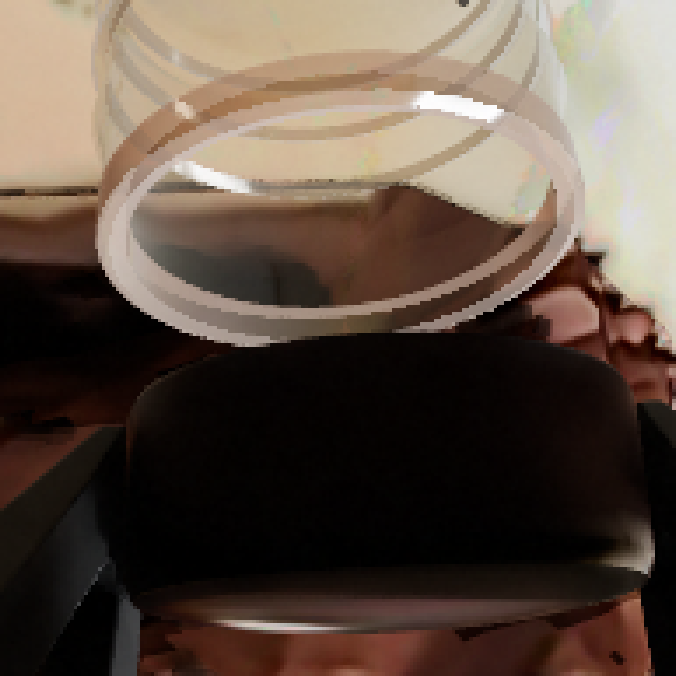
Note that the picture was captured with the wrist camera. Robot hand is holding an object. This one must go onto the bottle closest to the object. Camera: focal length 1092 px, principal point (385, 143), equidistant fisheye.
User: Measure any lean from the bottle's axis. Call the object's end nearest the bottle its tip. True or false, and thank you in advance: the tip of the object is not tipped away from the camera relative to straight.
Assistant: True
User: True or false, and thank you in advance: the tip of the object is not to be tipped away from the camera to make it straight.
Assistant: False
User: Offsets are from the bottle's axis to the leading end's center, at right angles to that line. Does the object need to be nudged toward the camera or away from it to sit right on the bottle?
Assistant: Toward it
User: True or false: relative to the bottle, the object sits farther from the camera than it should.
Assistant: True
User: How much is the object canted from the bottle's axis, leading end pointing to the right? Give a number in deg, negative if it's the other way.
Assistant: 4
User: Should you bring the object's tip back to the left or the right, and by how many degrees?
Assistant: The left, 4°
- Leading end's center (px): (381, 421)
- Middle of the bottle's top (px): (344, 249)
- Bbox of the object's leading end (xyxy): [128, 329, 633, 481]
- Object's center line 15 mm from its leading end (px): (388, 558)
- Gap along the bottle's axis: 9.5 mm
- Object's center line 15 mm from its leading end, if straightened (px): (399, 555)
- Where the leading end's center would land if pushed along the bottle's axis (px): (371, 342)
